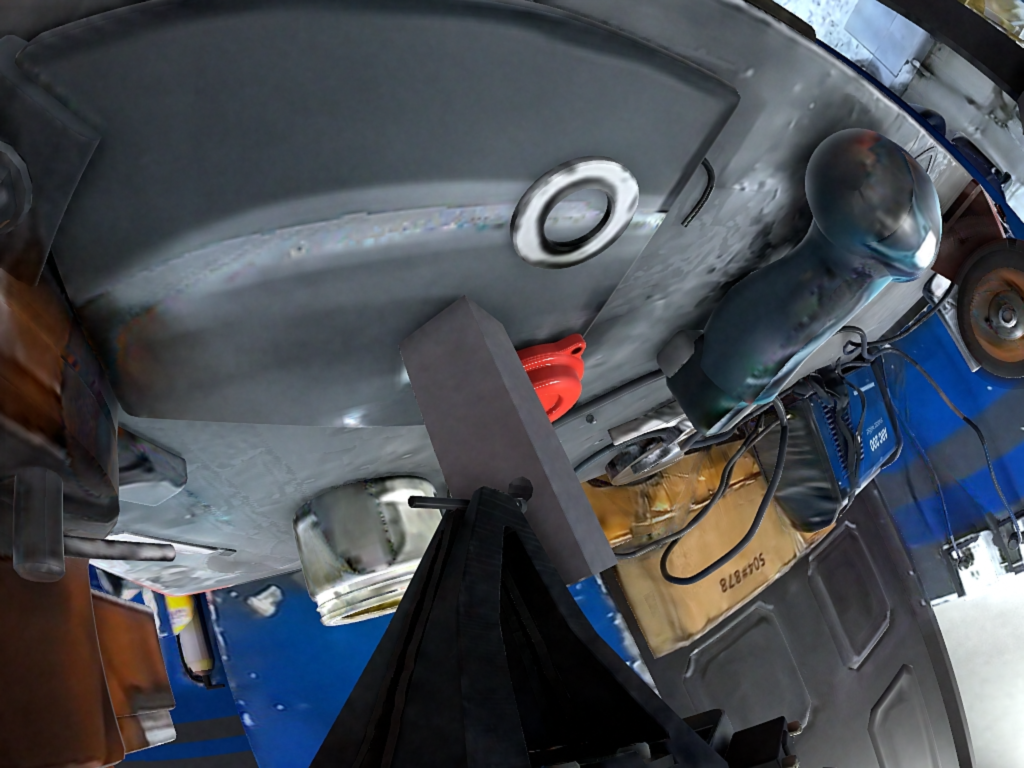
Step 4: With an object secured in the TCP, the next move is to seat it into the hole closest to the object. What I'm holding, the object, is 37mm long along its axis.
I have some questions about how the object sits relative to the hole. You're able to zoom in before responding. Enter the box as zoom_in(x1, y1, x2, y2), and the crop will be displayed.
zoom_in(430, 400, 580, 550)
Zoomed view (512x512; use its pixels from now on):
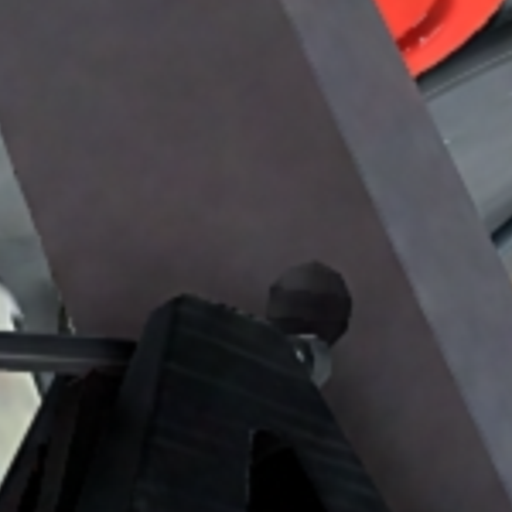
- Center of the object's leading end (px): [313, 362]
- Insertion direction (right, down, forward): [0.44, 0.25, 0.86]

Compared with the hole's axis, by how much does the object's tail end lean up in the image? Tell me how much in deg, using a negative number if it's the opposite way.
-1

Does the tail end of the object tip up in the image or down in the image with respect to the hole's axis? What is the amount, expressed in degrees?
1° down

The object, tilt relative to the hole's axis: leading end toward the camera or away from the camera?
Toward
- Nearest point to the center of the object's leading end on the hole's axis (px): [295, 306]
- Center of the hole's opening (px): [308, 308]
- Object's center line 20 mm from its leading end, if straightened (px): [182, 357]

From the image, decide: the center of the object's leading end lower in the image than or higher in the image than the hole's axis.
Lower

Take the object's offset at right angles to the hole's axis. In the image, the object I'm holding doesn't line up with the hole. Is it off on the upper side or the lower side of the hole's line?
lower
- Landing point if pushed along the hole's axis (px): [325, 362]
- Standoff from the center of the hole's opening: 2.4 mm

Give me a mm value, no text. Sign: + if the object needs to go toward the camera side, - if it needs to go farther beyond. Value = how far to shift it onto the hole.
-1.8

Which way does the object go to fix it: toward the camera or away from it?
Away from the camera, 1.8 mm.
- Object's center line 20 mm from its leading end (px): [131, 357]
